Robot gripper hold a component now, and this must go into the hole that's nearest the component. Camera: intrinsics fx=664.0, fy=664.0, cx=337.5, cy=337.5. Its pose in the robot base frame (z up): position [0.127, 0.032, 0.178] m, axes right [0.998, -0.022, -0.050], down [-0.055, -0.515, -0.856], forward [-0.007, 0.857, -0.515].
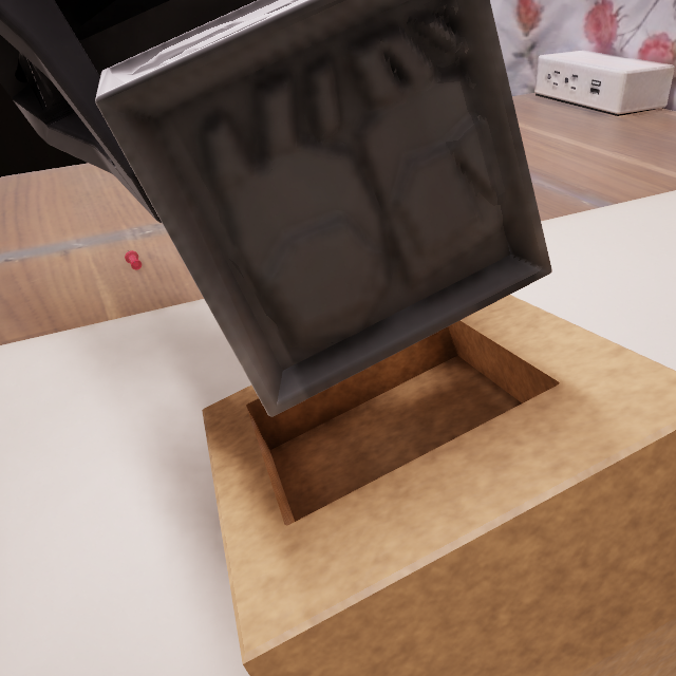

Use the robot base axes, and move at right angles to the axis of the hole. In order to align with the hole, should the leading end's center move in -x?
yes

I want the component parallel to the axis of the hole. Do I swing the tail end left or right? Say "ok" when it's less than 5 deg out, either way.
ok

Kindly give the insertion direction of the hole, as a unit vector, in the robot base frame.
[0.33, -0.13, -0.94]

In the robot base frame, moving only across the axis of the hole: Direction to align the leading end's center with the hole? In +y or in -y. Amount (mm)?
+y, 5.2 mm

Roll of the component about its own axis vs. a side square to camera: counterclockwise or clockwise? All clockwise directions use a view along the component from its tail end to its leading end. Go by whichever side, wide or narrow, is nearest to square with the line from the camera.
counterclockwise

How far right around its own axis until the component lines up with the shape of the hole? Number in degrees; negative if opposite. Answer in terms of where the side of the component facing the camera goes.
1

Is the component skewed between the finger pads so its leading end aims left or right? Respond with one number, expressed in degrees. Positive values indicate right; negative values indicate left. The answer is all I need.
0

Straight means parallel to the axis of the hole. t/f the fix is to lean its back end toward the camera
false

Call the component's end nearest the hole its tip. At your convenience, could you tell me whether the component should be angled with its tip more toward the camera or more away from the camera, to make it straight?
Toward

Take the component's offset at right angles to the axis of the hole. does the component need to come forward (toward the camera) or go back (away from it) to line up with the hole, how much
back, 6.1 mm

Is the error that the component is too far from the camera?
No

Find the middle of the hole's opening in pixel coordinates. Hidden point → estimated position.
(378, 395)

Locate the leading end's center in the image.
(363, 289)

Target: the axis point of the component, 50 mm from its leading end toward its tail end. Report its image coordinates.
(260, 35)

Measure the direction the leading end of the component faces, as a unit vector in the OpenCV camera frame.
[0.35, 0.79, 0.50]

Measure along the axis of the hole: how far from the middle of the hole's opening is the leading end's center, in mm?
26.6 mm

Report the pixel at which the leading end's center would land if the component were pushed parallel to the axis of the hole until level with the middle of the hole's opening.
(407, 397)

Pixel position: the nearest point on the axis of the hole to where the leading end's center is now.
(333, 291)
